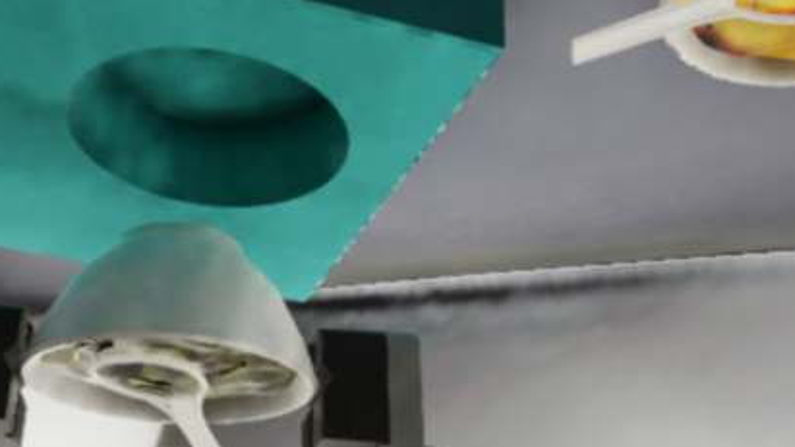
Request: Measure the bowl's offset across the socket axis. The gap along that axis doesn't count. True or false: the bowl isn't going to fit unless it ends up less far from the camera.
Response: True

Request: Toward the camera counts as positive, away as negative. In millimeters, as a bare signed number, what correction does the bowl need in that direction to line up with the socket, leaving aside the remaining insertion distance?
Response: 10.4

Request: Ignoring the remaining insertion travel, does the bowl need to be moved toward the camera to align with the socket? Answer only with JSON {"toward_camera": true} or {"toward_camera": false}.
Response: {"toward_camera": true}

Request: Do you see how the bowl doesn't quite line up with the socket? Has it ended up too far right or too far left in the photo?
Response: It's ended up too far left.

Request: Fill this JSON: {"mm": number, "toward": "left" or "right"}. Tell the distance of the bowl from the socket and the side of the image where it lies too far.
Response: {"mm": 1.7, "toward": "left"}

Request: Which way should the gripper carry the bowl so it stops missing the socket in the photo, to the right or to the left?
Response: It should carry it to the right.

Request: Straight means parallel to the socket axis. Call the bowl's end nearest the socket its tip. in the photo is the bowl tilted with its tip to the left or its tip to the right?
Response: left

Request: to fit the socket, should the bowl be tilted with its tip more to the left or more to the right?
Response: right
